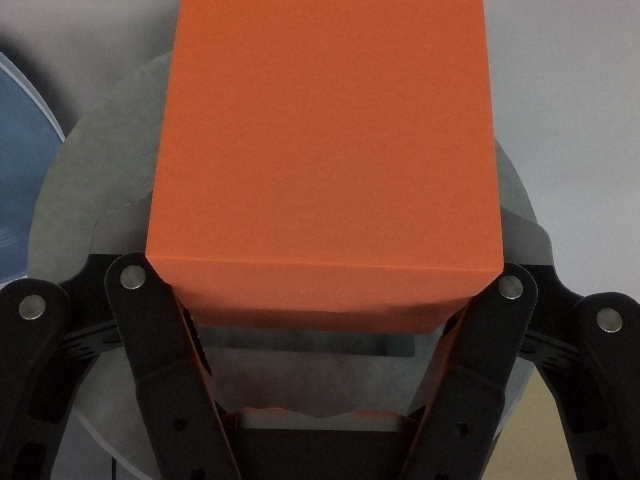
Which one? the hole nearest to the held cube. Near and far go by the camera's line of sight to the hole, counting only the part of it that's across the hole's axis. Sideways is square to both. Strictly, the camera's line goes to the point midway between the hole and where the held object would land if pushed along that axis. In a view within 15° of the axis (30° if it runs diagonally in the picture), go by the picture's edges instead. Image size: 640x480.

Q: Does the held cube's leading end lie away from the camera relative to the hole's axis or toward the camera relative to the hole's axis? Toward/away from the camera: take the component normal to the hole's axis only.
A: Away

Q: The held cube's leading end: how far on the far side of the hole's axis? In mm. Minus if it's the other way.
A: +1

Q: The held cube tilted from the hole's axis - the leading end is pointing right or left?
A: Right

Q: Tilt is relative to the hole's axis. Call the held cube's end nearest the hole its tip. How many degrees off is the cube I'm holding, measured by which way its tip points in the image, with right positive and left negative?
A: 8°
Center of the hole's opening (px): (306, 242)
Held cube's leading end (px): (319, 224)
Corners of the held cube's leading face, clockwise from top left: (219, 124), (425, 134), (432, 336), (198, 327)
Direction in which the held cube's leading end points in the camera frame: [-0.03, 0.35, 0.94]
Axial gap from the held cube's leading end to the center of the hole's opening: 15 mm
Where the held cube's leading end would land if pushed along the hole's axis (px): (310, 242)
